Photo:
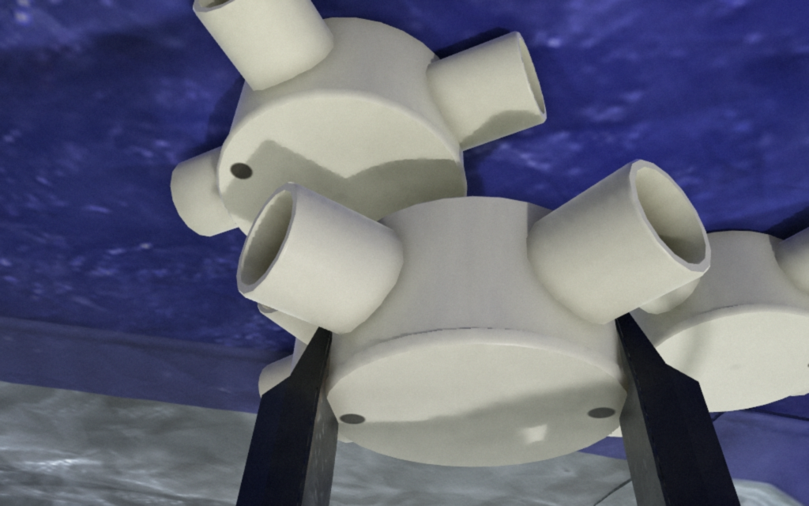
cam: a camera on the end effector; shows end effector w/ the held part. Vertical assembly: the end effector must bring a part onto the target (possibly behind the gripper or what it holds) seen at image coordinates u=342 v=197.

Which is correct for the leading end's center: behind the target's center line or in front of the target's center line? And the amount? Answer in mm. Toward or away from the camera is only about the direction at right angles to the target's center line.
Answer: Behind, 2.6 mm
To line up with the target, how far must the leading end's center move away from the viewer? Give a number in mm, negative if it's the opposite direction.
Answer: -2.6
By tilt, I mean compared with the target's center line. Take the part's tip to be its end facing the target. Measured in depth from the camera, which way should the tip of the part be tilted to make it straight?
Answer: Away from the camera
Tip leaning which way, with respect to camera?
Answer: Toward the camera.
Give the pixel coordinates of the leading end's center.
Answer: (469, 277)
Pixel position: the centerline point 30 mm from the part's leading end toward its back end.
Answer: (473, 390)
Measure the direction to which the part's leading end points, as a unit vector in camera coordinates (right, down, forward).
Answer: [0.03, -0.81, 0.59]
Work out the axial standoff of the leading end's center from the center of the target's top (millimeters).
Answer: 23.6 mm
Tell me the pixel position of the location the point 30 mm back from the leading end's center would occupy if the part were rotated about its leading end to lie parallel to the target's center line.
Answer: (474, 384)
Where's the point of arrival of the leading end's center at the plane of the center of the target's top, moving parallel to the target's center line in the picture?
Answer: (466, 209)
